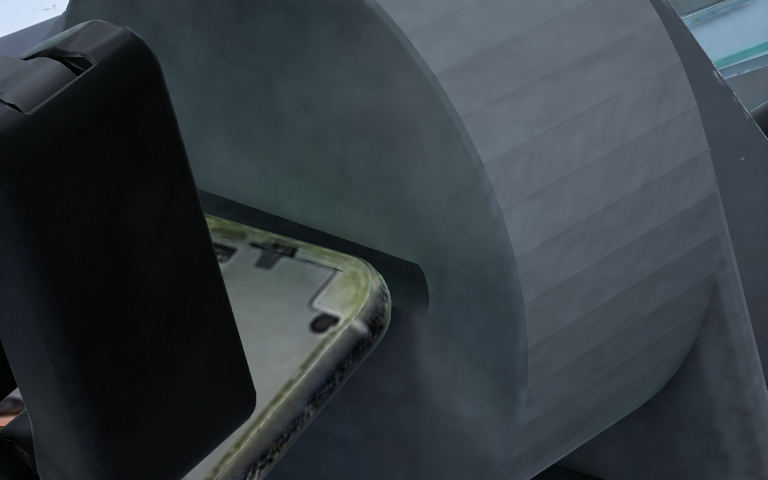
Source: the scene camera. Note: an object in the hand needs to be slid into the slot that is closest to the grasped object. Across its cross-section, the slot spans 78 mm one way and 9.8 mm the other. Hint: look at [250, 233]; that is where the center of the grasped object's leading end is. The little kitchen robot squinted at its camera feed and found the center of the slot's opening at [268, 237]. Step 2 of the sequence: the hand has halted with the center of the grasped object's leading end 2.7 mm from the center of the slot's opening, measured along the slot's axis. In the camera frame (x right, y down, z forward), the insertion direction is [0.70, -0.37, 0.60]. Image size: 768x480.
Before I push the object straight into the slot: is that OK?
No. Swing the object's rear end 18° up in the image and 6° closer to the camera, pivoting on its leading end. Shift the object 1.9 mm down in the image. Then slide it straight in.
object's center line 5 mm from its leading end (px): [232, 252]
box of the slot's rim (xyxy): [124, 163, 431, 320]
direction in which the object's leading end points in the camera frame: [0.58, -0.65, 0.49]
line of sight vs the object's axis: 63°
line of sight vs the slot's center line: 56°
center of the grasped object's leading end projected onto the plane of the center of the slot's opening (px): [261, 227]
